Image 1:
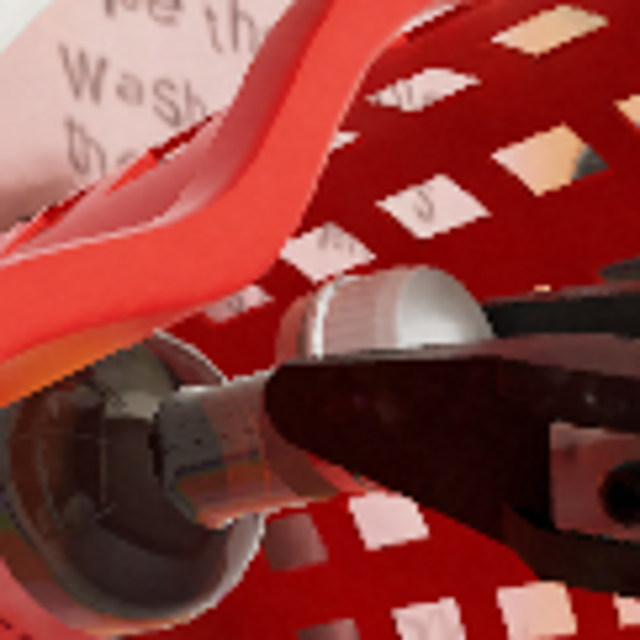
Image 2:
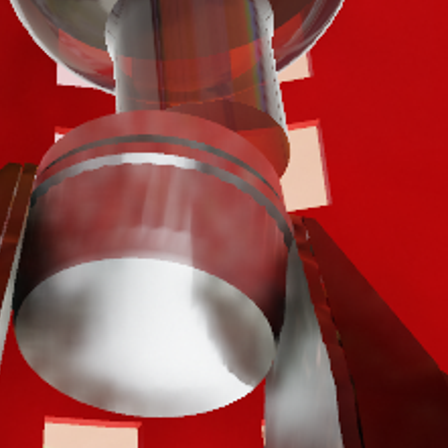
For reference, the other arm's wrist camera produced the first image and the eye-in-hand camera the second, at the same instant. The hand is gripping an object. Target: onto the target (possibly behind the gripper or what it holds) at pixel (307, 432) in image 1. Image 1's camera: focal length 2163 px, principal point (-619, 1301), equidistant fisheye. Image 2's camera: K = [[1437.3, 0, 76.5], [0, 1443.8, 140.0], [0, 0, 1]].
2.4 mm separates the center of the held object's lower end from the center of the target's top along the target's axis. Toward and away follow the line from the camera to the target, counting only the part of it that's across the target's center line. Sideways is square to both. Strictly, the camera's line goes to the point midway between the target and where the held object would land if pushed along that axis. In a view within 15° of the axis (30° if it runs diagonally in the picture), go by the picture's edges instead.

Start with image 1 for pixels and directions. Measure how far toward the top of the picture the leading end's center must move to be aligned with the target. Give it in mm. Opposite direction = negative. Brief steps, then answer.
Leading end at (336, 395), target at (307, 432)
Gap along the axis ≈ 2.4 mm
Pushed straight on, it lands at (319, 399)
Its miss has a component of 29.0 px toward the top of the picture
Scale that way ≈ 9.71 px/mm
Offset = 29.0 / 9.71 = 3.0 mm
Answer: -3.0
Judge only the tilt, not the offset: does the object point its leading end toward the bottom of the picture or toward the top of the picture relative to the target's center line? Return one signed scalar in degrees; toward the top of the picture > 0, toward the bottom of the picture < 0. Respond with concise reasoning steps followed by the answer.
Leading end at (336, 395)
10 mm back along its center line: (414, 375)
If it were straight, that would be at (407, 378)
The difference has a component of 1.5 px toward the top of the picture
At about 10.06 px/mm, that's 1.5 / 10.06 = 0.1 mm
Its back end leans asin(0.1 / 10) = 1° that way, so its leading end points toward the bottom of the picture
Answer: -1
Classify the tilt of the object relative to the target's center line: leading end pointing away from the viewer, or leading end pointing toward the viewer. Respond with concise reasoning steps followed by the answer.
If it were straight, the object would be seen about 49° from end-on
It's seen about 57° from end-on
Its back end leans 57 - 49 = 8° away from the viewer, so its leading end points toward the viewer
Answer: toward
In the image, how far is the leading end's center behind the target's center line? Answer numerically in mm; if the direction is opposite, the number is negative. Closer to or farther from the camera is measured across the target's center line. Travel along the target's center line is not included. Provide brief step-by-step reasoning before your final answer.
Image 1: leading end at (336, 395), target at (307, 432)
Image 2: leading end at (158, 197), target at (204, 160)
Let g be the gap along the axis, d the offset away from image 1's camera, and s the offset downward in image 1
s ≈ -3.0 mm
In image 1 it looks 4.0 mm out along the axis: 0.74 g + 0.67 d + 0.01 s = 4.0
In image 2 it looks 2.7 mm out along the axis: 0.74 g - 0.27 d - 0.61 s = 2.7
Solving: g = 2.4 mm, d = 3.4 mm
Answer: 3.4
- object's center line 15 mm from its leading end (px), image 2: (143, 341)
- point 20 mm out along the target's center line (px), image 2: (228, 357)
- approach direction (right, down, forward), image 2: [-0.03, -0.73, 0.68]
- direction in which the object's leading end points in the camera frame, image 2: [0.11, -0.71, 0.70]
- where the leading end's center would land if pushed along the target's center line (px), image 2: (156, 176)
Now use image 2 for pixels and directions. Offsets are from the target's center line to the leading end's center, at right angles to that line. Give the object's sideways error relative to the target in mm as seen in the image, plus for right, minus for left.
-4.2 mm
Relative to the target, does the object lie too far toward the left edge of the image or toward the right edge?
It lies too far toward the left edge.
